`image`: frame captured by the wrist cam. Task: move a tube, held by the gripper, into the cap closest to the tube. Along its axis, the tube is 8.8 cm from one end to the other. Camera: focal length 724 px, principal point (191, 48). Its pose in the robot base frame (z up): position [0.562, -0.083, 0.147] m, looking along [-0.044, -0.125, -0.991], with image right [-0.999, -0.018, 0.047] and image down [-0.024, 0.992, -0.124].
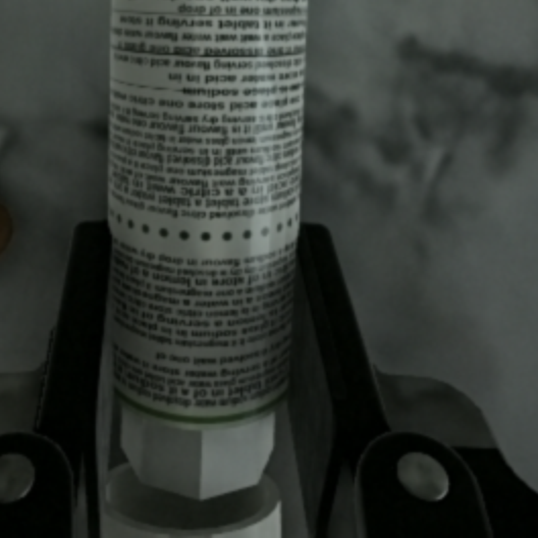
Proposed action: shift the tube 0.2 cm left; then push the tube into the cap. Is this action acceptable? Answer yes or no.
No. Swing the tube's tail end 14° farther from the camera, pivoting on its leading end. Then make that move, and guide it straight in.
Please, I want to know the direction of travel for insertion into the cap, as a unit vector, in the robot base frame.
[0.00, 1.00, 0.04]
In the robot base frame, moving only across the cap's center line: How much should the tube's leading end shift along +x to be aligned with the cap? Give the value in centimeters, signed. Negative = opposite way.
0.2
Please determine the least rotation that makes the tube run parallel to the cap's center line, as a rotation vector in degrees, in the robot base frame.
[14, 0, 0]
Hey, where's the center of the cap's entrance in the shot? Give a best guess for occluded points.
(186, 489)
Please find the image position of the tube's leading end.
(197, 447)
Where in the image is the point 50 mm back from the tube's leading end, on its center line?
(205, 132)
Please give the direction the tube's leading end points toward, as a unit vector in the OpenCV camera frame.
[-0.02, 1.00, 0.09]
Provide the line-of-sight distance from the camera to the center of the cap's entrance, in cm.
13.1 cm
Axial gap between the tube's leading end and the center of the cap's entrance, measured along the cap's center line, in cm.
0.6 cm
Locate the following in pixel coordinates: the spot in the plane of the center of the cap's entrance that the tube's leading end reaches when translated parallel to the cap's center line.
(196, 488)
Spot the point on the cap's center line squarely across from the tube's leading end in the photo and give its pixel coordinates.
(187, 448)
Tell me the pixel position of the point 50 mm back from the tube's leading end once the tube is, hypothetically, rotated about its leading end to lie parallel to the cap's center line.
(201, 126)
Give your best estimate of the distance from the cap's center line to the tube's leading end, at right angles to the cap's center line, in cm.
0.2 cm
